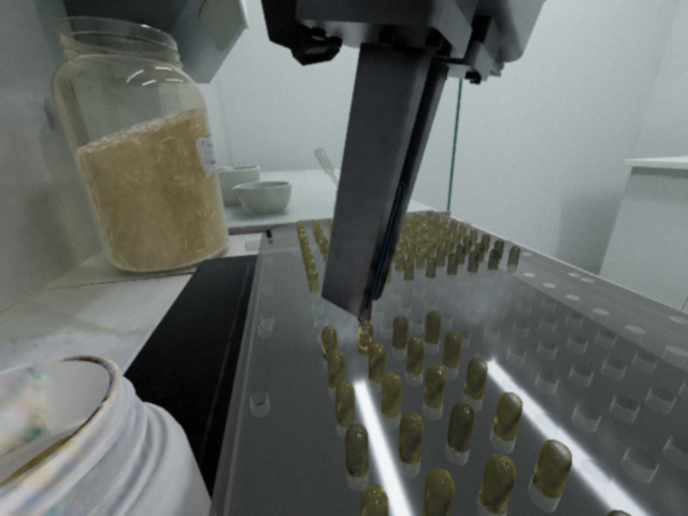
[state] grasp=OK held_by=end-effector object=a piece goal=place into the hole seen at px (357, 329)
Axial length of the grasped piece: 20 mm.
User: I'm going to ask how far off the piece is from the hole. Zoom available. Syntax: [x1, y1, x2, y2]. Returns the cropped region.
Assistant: [320, 270, 430, 380]
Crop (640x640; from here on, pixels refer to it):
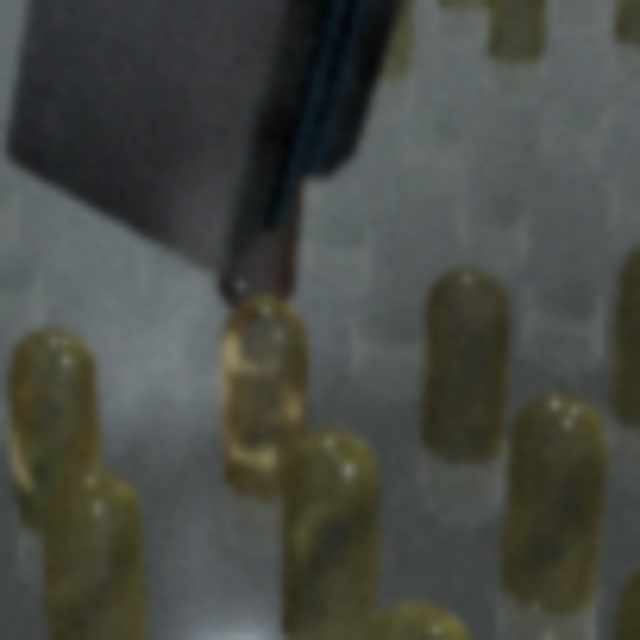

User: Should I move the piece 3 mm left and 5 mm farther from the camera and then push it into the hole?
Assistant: Not yet. Tilt the piece's tail end 3.4° left, pivoting on its lower end. Then make that move, and push it straight in.
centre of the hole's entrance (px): [214, 351]
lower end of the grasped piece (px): [253, 310]
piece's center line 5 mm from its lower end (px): [257, 256]
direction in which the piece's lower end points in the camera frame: [-0.03, 0.92, 0.39]
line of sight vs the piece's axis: 54.7°

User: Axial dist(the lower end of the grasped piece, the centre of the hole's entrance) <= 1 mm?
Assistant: no
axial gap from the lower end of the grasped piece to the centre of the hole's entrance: 7 mm
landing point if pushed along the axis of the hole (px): [254, 391]
